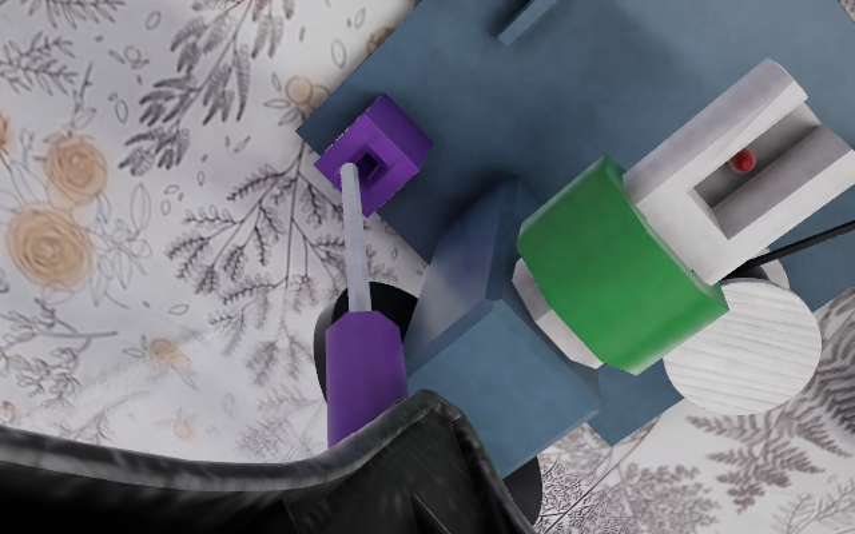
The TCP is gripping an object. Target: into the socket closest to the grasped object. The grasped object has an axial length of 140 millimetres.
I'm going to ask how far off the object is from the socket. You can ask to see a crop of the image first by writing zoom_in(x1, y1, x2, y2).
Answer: zoom_in(280, 80, 460, 260)
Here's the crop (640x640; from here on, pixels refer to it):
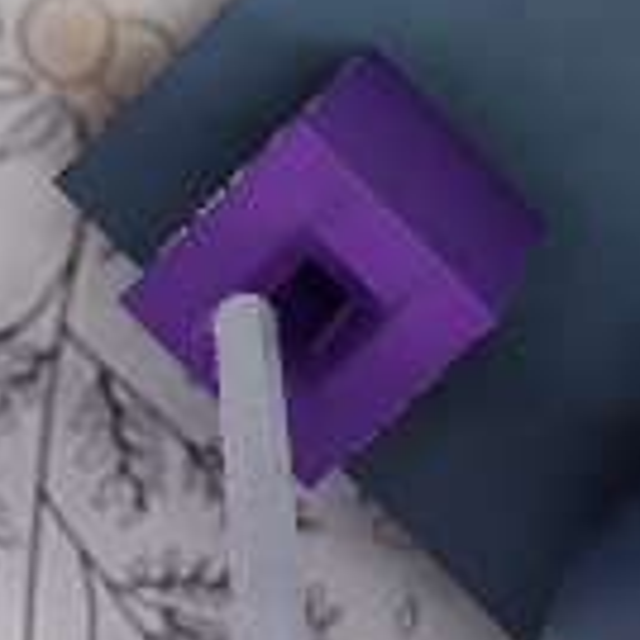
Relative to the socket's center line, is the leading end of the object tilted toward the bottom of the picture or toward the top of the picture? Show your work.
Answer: Leading end at [244, 311]
50 mm back along its center line: [270, 621]
If it were straight, that would be at [82, 512]
The difference has a component of 111.8 px toward the bottom of the picture
At about 13.17 px/mm, that's 111.8 / 13.17 = 8.5 mm
Its back end leans asin(8.5 / 50) = 10° that way, so its leading end points toward the top of the picture
Answer: up
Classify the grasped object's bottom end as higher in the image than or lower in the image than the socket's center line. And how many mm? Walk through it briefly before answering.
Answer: Leading end at [244, 311], socket at [304, 310]
Gap along the axis ≈ 25.4 mm
Pushed straight in, it lands at [306, 234]
Its miss has a component of 76.5 px toward the top of the picture
Scale that way ≈ 10.35 px/mm
Offset = 76.5 / 10.35 = 7.4 mm
Answer: 7.4 mm higher
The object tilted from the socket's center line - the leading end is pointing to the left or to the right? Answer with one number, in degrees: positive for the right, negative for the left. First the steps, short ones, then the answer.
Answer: Leading end at [244, 311]
50 mm back along its center line: [270, 621]
If it were straight, that would be at [82, 512]
The difference has a component of 174.0 px to the right
At about 13.89 px/mm, that's 174.0 / 13.89 = 12.5 mm
Its back end leans asin(12.5 / 50) = 14° that way, so its leading end points to the left
Answer: -14
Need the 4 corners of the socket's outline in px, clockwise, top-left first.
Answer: [221, 306], [302, 228], [388, 314], [306, 391]
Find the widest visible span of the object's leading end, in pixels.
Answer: 57
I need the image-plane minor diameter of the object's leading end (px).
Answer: 50
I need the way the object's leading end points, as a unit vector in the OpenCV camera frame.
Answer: [-0.11, -0.54, 0.83]
